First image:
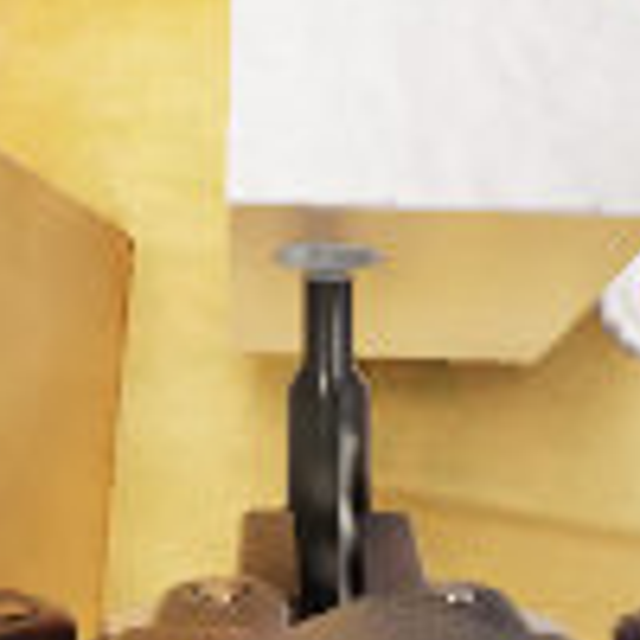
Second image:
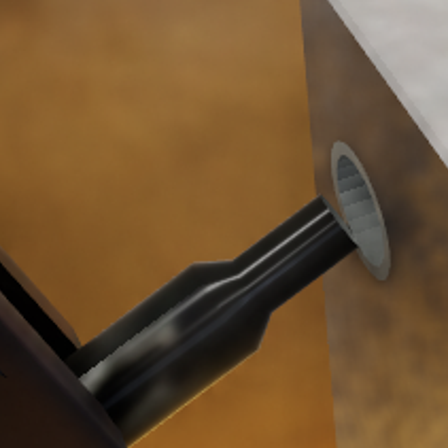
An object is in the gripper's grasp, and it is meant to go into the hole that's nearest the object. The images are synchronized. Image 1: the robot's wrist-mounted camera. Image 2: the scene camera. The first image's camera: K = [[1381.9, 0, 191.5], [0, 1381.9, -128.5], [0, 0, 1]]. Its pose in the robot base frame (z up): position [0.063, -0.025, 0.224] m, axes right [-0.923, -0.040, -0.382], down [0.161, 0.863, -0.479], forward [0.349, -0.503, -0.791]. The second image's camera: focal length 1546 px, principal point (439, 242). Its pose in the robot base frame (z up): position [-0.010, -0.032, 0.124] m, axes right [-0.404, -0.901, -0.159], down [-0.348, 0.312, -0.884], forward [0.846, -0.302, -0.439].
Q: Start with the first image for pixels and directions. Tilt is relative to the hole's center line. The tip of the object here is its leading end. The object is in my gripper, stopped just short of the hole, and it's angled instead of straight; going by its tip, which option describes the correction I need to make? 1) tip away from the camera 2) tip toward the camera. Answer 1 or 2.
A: 1
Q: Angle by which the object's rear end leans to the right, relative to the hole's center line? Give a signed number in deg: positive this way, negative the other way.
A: -1
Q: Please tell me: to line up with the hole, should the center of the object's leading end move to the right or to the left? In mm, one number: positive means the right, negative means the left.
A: 0
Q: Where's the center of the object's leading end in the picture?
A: (328, 275)
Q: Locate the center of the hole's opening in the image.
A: (327, 257)
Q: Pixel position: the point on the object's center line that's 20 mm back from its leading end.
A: (328, 448)
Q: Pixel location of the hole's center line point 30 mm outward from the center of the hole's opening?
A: (330, 536)
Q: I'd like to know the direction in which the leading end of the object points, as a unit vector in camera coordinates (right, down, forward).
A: [0.01, -1.00, 0.07]
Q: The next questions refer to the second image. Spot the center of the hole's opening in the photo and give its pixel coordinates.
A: (359, 211)
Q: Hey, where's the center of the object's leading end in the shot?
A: (339, 220)
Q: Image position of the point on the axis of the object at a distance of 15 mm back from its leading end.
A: (208, 319)
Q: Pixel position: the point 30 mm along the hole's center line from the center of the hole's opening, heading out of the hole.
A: (36, 318)
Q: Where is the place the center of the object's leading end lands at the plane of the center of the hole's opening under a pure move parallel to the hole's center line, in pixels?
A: (359, 213)
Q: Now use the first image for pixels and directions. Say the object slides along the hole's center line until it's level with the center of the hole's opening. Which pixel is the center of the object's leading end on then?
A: (327, 258)
